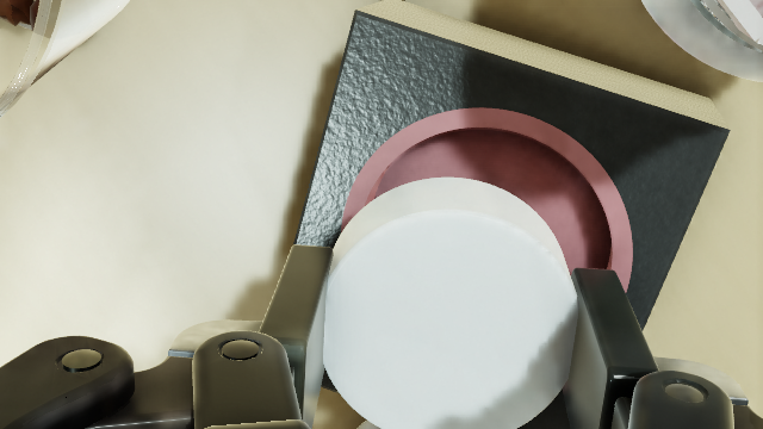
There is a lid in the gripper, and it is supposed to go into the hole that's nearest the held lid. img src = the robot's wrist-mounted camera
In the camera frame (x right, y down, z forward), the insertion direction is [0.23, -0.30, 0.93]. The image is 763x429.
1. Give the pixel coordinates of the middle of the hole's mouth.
[481, 252]
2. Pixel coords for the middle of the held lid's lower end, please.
[446, 291]
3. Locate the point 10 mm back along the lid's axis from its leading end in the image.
[447, 316]
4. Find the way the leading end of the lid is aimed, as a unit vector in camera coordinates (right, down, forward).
[0.05, -0.35, 0.94]
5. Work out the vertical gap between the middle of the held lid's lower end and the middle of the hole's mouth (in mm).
15.9
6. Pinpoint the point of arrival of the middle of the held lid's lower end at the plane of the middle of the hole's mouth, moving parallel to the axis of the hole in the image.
[458, 261]
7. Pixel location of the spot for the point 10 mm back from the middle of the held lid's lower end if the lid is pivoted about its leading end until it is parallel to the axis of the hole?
[436, 313]
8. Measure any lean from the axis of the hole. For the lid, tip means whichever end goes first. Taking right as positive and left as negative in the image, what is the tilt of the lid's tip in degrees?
-11°
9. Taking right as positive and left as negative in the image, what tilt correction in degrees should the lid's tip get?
11°
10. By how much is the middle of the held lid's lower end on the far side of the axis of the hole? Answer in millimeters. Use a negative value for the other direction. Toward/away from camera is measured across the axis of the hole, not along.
+3.7
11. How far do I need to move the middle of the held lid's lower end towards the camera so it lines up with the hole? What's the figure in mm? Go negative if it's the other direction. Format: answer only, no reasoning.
+3.7
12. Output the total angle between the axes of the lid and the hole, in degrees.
11
